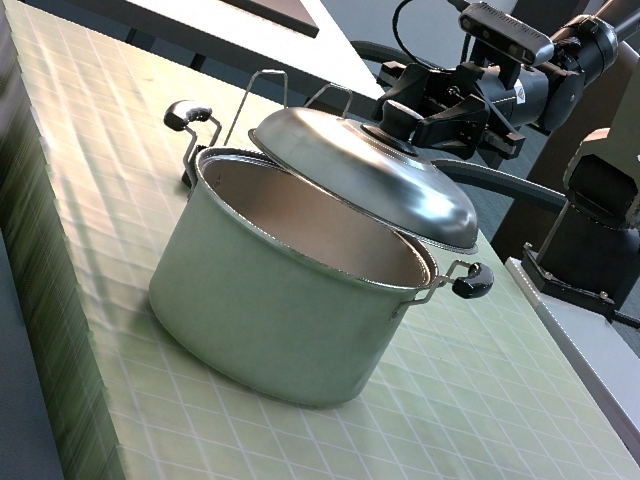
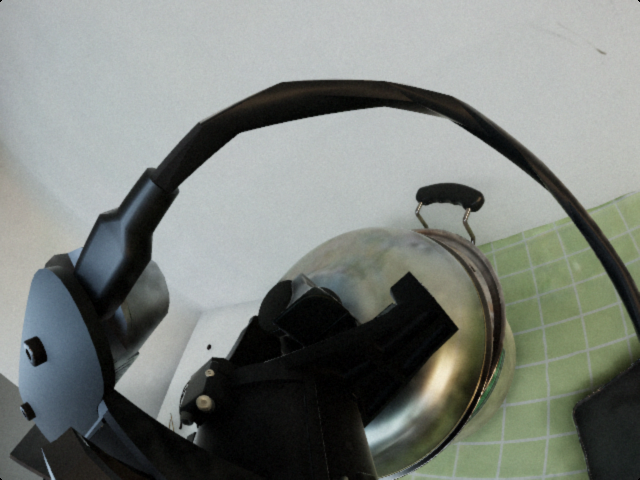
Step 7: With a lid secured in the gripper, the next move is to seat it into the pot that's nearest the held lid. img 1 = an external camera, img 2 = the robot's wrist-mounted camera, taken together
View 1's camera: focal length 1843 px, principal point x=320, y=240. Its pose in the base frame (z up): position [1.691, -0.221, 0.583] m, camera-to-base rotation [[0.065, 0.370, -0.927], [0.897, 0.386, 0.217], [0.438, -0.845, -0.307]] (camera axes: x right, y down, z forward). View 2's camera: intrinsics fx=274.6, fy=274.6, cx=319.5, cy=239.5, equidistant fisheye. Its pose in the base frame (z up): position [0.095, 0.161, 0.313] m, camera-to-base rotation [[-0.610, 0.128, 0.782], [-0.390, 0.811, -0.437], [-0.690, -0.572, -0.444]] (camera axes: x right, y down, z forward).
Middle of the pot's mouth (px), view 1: x=318, y=214
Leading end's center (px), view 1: x=362, y=191
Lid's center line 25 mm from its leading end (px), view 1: x=376, y=164
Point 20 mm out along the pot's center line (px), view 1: x=329, y=194
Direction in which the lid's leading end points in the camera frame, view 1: [-0.45, 0.87, 0.19]
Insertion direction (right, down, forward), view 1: [-0.44, 0.85, 0.31]
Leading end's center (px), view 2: x=349, y=345
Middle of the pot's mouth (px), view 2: x=377, y=330
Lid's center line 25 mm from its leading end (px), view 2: x=329, y=335
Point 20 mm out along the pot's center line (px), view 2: x=364, y=321
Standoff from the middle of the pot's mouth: 32.5 mm
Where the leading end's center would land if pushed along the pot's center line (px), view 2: x=372, y=358
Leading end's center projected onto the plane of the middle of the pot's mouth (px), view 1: x=345, y=224

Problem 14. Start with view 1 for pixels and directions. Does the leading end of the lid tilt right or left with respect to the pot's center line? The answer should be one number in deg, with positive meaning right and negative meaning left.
0

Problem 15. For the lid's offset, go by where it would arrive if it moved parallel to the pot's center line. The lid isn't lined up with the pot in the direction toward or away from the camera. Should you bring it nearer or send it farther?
Nearer

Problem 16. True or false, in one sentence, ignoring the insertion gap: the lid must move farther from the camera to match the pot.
False, it must not move farther from the camera.

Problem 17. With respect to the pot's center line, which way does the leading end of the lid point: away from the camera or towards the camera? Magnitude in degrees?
7 deg towards

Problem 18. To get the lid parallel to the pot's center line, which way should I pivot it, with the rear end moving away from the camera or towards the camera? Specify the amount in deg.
7 deg towards
